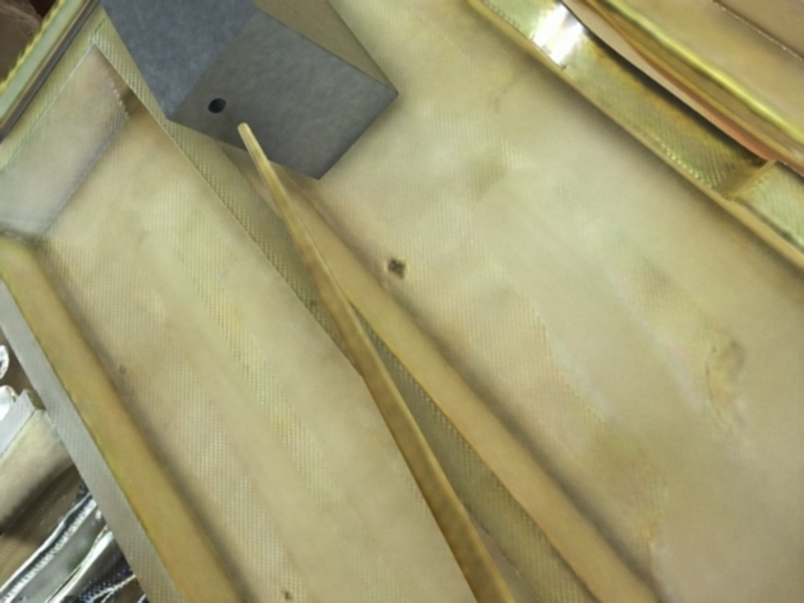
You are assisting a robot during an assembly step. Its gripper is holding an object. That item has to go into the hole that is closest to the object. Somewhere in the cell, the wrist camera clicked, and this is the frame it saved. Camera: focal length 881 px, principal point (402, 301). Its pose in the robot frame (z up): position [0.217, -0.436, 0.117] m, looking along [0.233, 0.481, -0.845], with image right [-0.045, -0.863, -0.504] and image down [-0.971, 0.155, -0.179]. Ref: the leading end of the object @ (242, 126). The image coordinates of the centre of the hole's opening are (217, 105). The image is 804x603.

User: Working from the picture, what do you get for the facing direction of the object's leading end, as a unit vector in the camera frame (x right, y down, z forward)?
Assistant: [-0.45, -0.77, 0.45]
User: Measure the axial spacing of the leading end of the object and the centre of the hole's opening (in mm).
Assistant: 10
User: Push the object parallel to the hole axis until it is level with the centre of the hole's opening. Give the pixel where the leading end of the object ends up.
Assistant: (228, 103)
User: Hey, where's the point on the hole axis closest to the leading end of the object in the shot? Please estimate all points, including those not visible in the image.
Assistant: (231, 129)
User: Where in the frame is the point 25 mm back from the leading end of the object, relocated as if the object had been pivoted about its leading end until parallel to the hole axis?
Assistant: (280, 187)
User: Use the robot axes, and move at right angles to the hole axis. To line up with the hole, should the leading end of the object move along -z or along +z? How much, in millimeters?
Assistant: 3 mm +z
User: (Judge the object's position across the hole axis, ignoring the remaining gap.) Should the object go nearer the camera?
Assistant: Yes
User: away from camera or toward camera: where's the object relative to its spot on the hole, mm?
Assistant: away from camera, 2 mm
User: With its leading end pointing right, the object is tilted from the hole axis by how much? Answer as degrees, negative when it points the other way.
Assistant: 3
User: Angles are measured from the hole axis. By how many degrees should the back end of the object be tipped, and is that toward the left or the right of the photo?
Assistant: 3°, toward the right.
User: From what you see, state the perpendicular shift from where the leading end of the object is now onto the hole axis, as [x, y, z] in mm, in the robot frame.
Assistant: [-1.1, 1.8, 2.7]
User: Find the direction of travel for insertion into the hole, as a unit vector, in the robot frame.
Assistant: [0.85, 0.53, 0.00]
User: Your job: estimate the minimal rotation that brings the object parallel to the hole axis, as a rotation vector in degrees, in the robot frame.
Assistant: [0, -1, 3]
